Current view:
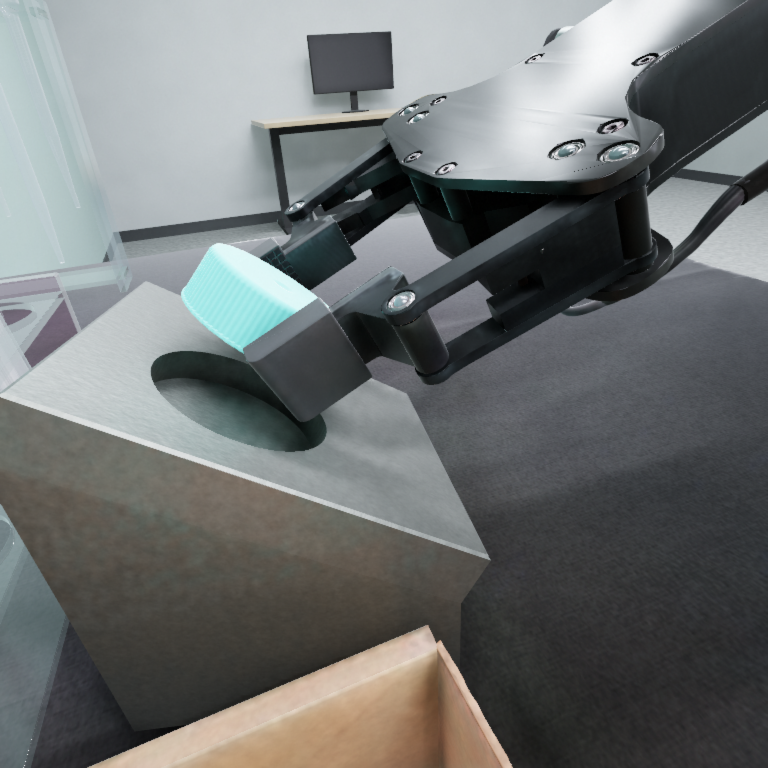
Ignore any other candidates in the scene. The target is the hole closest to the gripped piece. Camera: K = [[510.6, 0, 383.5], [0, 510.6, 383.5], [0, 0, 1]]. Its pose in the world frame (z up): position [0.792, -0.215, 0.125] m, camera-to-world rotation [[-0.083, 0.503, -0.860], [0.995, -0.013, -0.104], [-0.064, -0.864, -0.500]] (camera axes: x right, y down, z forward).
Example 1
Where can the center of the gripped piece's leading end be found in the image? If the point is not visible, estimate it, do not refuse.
(254, 332)
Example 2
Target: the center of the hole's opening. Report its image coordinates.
(244, 397)
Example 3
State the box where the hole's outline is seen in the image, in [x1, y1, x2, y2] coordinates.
[150, 351, 326, 451]
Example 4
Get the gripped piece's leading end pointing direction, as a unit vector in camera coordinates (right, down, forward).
[-0.57, 0.79, 0.22]
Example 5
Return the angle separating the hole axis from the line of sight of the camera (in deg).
66°
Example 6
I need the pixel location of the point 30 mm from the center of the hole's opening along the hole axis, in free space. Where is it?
(301, 275)
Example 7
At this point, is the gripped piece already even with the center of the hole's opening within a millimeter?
No
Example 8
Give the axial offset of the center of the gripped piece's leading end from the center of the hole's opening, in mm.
12.2 mm
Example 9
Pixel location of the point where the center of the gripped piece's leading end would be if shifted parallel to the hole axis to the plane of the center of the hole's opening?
(233, 377)
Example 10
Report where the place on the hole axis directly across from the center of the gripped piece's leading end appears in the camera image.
(266, 350)
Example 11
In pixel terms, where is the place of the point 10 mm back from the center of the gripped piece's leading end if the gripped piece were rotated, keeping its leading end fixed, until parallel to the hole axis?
(271, 293)
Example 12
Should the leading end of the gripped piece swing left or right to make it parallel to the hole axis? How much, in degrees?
Right, 7°
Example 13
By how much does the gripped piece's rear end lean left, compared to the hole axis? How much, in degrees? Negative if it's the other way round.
-7
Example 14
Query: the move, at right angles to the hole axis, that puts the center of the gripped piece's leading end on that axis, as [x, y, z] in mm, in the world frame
[7.6, 5.0, -0.9]
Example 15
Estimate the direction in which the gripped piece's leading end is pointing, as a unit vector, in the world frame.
[0.26, -0.60, -0.76]
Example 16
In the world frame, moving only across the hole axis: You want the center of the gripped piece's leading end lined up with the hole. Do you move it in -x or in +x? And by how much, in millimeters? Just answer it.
+x, 7.6 mm
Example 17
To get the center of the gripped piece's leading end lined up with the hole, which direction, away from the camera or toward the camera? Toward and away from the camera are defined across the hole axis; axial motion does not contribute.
Toward
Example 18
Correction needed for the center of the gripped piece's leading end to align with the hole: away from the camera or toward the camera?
Toward
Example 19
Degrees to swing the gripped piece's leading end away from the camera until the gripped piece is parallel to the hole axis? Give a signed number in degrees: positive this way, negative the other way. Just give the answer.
1
